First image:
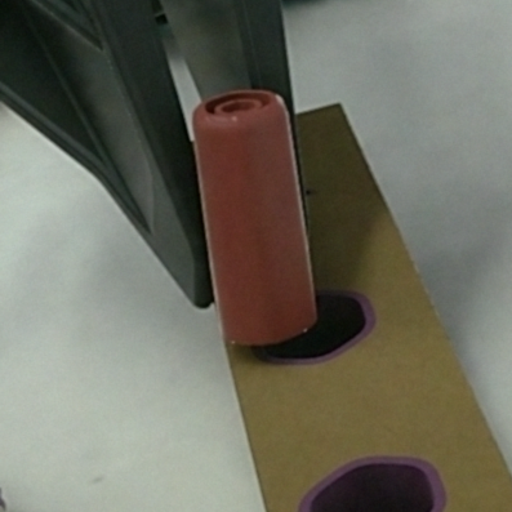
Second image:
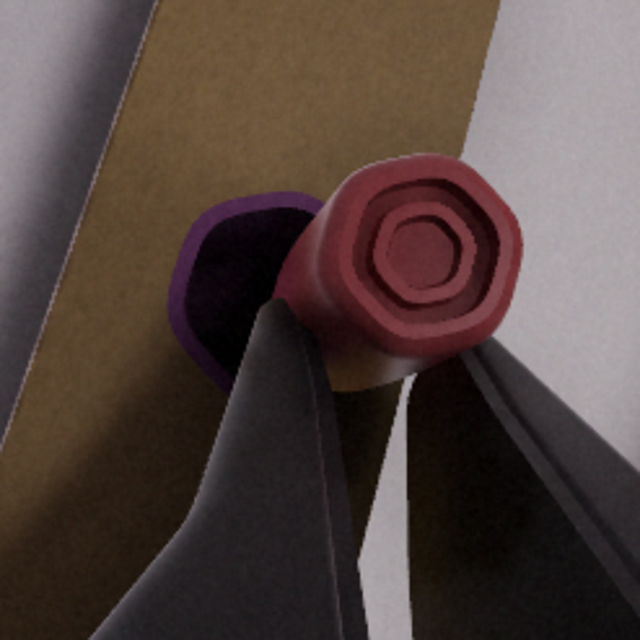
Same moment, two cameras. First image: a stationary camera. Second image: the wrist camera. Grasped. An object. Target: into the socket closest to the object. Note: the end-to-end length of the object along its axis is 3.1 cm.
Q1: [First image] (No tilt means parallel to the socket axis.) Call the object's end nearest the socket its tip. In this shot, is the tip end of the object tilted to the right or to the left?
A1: It's tilted to the left.
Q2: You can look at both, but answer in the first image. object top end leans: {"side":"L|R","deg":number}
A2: {"side":"R","deg":5}
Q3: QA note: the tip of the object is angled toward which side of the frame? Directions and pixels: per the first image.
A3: Left
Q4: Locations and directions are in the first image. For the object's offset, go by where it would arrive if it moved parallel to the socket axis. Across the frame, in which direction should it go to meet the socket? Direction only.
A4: right
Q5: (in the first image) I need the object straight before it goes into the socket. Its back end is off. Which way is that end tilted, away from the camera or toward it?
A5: Away from the camera.
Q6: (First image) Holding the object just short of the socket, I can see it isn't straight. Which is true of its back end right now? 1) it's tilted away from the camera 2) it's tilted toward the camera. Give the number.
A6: 1
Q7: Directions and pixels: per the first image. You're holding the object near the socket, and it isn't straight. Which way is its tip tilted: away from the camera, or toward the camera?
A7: toward
